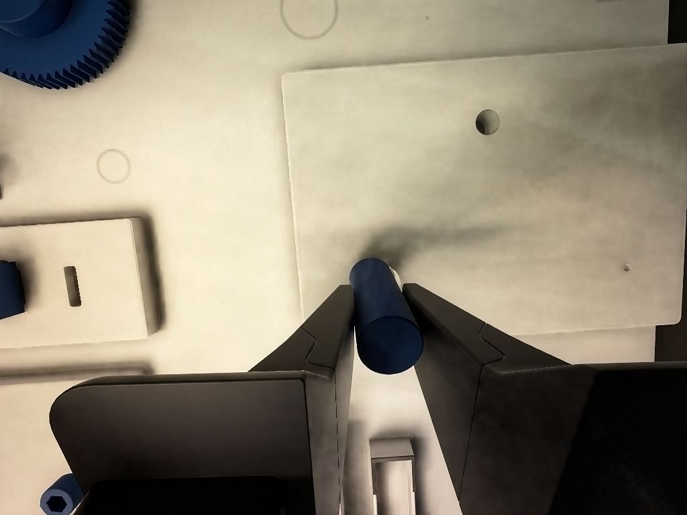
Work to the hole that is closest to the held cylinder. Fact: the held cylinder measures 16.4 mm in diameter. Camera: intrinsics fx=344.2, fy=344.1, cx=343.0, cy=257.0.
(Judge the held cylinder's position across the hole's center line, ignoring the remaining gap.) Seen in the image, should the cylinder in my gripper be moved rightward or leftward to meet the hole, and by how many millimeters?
Rightward, 3.5 mm
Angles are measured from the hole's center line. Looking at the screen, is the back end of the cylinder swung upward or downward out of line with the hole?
downward
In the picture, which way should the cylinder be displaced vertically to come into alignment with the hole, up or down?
Down
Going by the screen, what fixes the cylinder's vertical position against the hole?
Bring it lower
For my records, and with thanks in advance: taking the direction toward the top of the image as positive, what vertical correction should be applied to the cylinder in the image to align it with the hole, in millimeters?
-3.6 mm
